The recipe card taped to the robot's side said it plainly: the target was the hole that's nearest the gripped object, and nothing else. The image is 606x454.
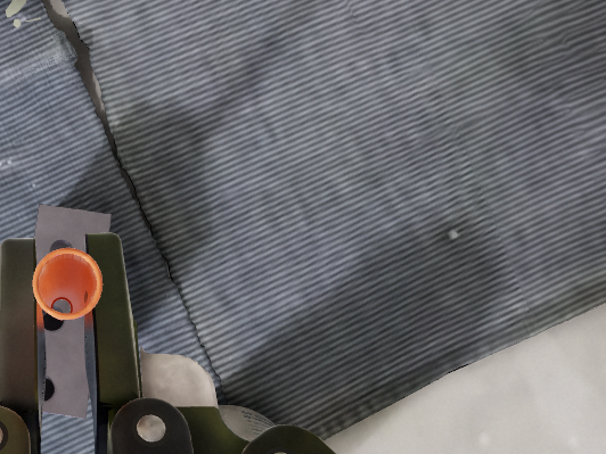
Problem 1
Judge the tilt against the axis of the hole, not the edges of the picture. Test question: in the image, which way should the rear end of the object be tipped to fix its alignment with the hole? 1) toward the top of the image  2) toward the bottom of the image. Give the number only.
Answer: 1
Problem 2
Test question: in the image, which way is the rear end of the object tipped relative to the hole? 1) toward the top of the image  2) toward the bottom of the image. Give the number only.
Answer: 2
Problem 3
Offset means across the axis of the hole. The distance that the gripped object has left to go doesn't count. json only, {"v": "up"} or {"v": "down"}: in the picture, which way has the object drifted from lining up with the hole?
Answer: {"v": "up"}
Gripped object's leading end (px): [61, 308]
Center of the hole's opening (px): [52, 317]
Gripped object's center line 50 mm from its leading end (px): [62, 306]
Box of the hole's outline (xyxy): [39, 305, 64, 330]
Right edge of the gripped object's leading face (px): [72, 308]
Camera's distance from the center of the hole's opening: 33.9 cm
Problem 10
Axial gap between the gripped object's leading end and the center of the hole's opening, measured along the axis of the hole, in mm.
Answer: Can't tell exactly from nearly end-on: roughly 1 to 36 mm. A side view would settle it.
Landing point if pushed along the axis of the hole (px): [61, 311]
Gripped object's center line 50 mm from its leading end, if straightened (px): [63, 290]
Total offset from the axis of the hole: 4.5 mm
